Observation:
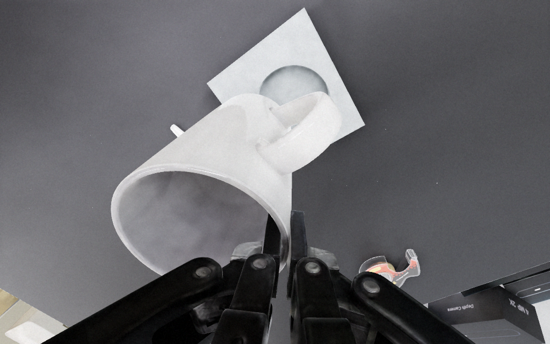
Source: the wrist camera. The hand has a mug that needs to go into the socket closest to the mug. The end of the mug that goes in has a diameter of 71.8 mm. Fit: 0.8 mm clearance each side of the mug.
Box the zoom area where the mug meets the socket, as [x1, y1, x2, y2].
[110, 0, 440, 330]
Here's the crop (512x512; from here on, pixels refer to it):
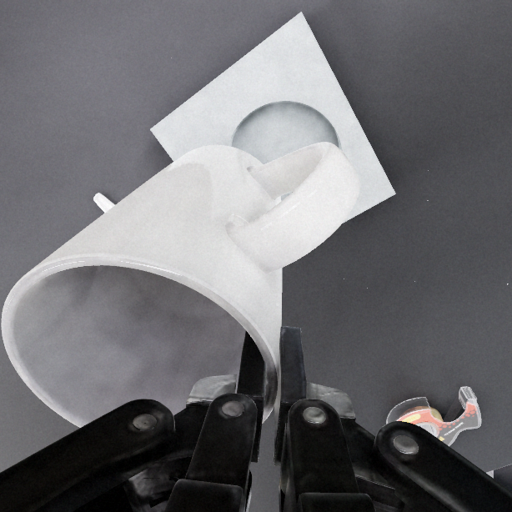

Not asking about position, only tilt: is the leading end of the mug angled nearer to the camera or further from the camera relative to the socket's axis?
nearer

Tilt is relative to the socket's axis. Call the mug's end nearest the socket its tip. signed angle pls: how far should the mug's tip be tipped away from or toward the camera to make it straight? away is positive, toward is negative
+6°

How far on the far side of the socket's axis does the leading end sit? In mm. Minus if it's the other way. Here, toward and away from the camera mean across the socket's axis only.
25.1

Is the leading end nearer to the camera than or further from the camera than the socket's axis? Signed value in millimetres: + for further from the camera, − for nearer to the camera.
25.1

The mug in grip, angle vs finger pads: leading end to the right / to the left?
right

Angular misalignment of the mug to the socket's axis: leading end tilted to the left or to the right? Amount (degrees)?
1 degree right

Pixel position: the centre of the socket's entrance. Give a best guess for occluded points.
[284, 163]

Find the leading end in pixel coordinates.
[222, 203]

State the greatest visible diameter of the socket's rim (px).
118

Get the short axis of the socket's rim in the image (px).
115

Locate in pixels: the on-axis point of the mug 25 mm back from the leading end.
[213, 222]

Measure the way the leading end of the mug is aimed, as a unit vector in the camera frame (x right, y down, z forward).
[0.13, -0.54, 0.83]

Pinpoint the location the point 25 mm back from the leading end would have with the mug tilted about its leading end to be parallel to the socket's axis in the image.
[215, 219]

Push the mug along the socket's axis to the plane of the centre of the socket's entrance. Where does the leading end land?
[230, 187]

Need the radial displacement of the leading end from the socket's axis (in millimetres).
38.2
